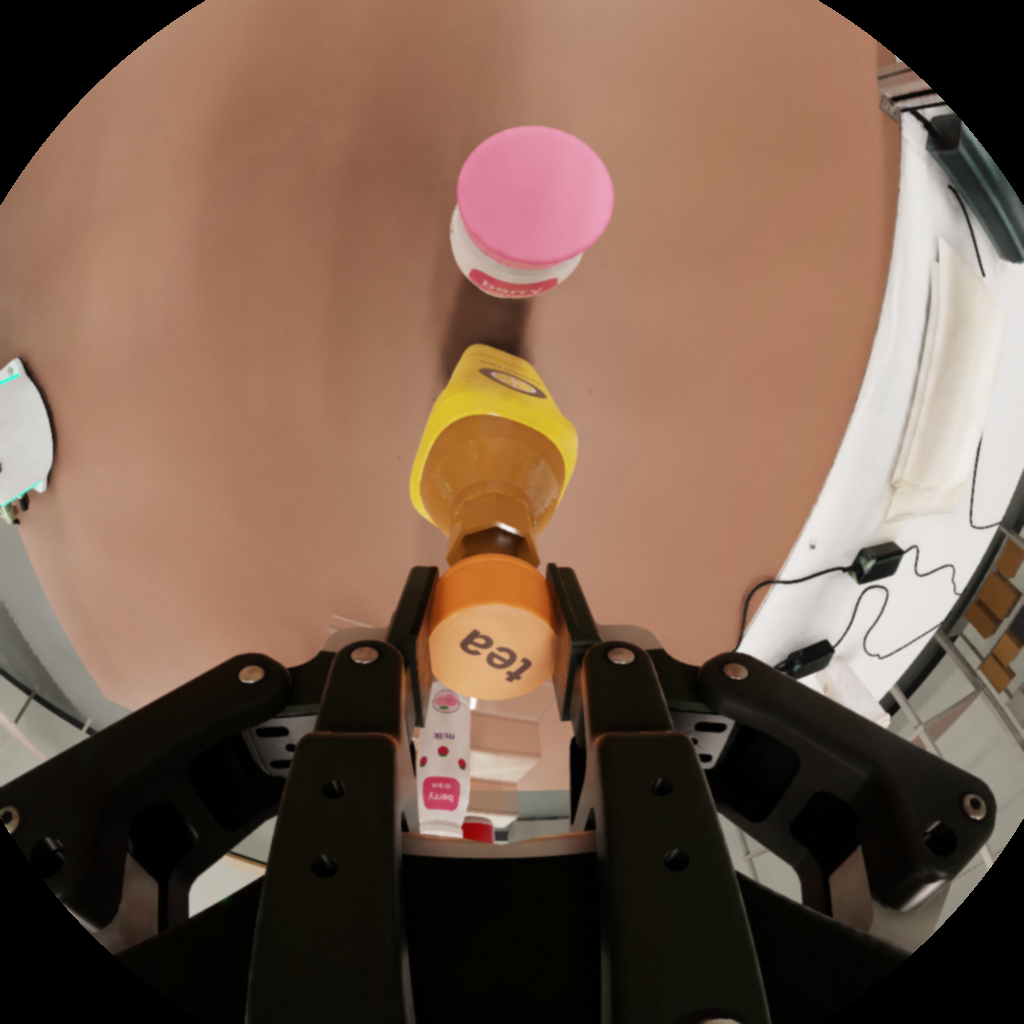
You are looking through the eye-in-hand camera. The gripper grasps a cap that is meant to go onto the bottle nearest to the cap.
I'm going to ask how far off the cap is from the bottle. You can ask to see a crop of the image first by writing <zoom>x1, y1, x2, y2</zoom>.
<zoom>350, 420, 620, 690</zoom>
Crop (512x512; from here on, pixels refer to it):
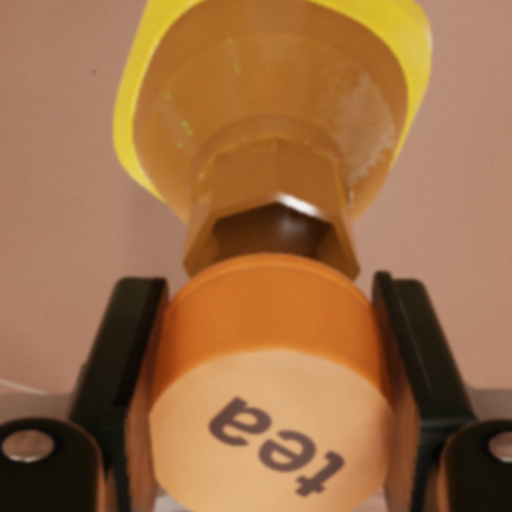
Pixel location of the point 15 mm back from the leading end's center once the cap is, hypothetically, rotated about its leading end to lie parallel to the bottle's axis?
[271, 426]
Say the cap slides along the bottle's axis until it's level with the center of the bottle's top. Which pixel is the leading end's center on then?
[269, 299]
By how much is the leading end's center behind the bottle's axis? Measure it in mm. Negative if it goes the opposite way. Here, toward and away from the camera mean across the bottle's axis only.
5.8
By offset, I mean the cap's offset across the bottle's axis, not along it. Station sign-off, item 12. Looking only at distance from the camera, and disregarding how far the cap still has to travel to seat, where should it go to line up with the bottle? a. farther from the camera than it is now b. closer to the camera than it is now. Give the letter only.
b
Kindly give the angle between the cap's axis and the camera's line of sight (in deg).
37
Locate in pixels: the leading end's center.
[269, 346]
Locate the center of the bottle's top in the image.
[272, 268]
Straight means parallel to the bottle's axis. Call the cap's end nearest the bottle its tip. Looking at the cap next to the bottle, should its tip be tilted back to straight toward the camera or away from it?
Its tip should be tilted back toward the camera.
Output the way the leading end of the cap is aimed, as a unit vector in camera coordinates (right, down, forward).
[-0.05, -0.41, 0.91]
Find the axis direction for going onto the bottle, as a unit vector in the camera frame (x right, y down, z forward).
[-0.05, -0.50, 0.87]
